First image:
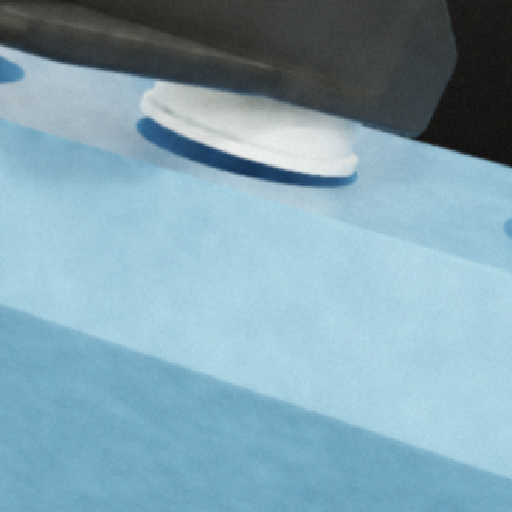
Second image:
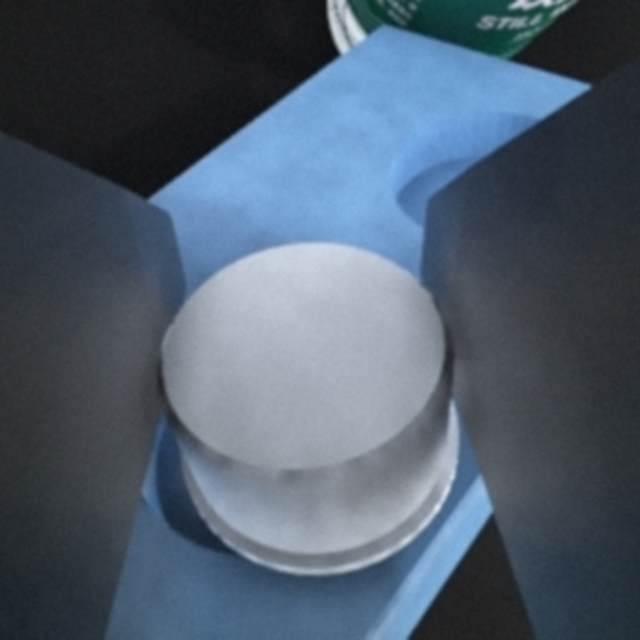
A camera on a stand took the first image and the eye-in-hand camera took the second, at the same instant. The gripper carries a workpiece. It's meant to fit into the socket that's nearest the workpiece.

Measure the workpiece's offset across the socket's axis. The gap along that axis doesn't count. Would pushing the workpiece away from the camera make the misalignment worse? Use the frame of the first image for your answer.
No
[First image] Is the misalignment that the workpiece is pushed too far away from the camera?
No
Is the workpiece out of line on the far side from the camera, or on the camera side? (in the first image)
On the camera side, 9 mm.
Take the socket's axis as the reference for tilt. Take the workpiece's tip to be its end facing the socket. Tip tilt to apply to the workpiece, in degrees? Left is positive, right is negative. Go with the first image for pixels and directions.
-4°
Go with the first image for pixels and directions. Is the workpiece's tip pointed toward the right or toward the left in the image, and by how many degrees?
Toward the left, 4°
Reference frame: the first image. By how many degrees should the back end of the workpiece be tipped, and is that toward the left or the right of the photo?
4°, toward the left.
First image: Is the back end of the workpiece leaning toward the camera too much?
No
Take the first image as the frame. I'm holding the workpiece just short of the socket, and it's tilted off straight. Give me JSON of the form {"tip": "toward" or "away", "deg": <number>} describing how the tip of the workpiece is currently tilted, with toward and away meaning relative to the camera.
{"tip": "toward", "deg": 2}
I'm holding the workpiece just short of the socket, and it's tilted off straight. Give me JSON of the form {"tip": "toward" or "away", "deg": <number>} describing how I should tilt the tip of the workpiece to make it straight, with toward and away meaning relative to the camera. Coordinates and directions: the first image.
{"tip": "away", "deg": 2}
